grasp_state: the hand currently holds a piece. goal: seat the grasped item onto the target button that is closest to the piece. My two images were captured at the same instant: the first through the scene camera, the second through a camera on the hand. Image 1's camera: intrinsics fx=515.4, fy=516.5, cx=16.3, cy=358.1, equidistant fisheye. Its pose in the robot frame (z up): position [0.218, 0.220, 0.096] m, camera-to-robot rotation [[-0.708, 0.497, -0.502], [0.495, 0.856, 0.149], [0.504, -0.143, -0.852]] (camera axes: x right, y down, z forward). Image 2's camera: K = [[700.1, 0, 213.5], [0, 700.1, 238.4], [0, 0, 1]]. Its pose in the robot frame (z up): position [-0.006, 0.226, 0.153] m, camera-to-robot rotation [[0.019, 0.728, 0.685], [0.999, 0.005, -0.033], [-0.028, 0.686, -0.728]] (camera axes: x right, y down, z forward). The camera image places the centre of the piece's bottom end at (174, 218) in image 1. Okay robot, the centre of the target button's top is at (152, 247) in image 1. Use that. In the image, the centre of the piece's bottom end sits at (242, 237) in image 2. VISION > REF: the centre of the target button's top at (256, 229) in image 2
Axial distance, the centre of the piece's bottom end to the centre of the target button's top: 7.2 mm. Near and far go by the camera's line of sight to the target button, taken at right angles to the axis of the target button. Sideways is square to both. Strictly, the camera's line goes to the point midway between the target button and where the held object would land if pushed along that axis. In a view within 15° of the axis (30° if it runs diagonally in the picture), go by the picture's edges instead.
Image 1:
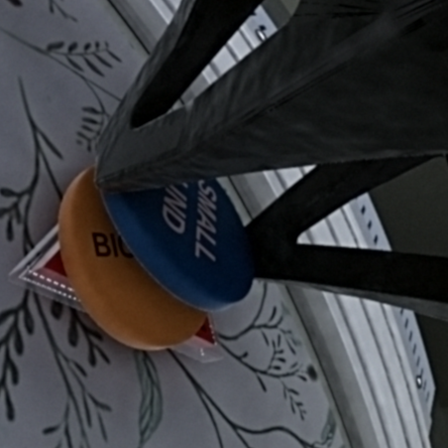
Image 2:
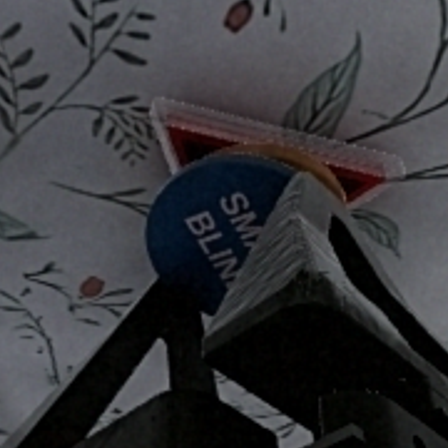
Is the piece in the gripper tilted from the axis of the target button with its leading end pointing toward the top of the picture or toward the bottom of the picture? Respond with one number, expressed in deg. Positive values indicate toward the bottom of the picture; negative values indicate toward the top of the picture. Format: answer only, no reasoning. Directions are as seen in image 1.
9
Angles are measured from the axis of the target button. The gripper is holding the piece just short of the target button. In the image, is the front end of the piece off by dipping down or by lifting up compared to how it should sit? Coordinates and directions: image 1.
down
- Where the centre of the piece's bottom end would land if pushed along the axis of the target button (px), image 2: (242, 218)
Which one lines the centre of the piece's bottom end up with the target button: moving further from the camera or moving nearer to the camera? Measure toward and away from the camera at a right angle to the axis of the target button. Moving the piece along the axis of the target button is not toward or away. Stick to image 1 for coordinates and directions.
Nearer
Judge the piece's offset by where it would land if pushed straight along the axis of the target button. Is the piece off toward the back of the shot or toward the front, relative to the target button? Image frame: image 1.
Toward the back
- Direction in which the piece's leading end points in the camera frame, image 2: [0.18, -0.56, 0.81]
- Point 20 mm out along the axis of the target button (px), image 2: (258, 284)
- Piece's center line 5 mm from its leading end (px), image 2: (239, 248)
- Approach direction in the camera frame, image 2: [0.03, -0.69, 0.73]
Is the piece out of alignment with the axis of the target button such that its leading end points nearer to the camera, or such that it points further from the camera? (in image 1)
Nearer
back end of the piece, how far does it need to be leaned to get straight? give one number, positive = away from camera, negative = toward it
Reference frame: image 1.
-8°
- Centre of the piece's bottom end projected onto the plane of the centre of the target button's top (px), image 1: (153, 228)
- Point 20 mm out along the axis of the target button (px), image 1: (215, 220)
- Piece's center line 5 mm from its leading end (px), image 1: (189, 208)
